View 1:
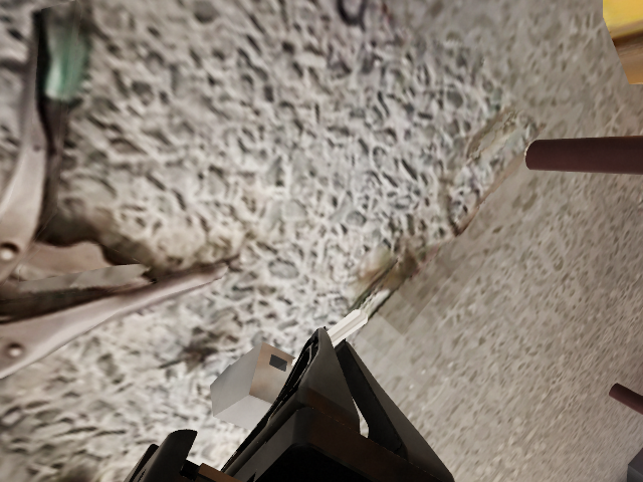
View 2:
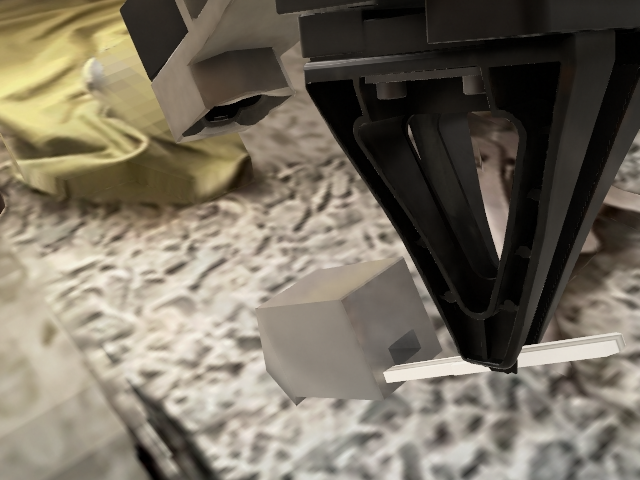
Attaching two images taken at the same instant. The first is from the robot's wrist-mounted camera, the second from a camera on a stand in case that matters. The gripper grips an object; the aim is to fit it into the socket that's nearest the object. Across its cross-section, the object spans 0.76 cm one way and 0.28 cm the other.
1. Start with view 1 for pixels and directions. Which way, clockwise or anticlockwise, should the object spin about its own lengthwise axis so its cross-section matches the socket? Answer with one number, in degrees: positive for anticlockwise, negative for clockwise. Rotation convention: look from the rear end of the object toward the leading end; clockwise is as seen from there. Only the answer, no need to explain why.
7.7
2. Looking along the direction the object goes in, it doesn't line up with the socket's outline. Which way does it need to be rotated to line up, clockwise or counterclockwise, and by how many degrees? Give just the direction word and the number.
counterclockwise 7.7
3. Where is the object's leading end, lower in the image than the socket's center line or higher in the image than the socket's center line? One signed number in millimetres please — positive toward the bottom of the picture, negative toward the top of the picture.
6
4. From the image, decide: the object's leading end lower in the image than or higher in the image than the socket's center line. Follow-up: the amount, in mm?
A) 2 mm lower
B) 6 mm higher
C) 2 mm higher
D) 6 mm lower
D
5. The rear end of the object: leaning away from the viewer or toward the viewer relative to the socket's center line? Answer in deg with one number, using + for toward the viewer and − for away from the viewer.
6.9
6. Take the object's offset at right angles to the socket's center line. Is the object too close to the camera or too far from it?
Too far
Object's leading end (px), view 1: (295, 364)
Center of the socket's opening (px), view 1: (278, 363)
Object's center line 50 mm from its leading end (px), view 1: (343, 329)
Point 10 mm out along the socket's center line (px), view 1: (288, 356)
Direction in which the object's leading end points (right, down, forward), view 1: [-0.52, 0.61, 0.60]
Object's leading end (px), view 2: (389, 374)
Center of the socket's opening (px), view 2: (405, 348)
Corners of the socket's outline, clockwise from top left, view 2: (387, 347), (413, 328), (421, 348), (396, 368)
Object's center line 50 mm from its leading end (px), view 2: (553, 352)
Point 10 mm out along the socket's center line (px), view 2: (430, 347)
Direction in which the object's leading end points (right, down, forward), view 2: [-0.67, 0.22, 0.70]
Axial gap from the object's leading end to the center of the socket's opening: 2 mm
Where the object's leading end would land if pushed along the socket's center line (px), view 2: (384, 374)
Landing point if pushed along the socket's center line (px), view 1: (293, 366)
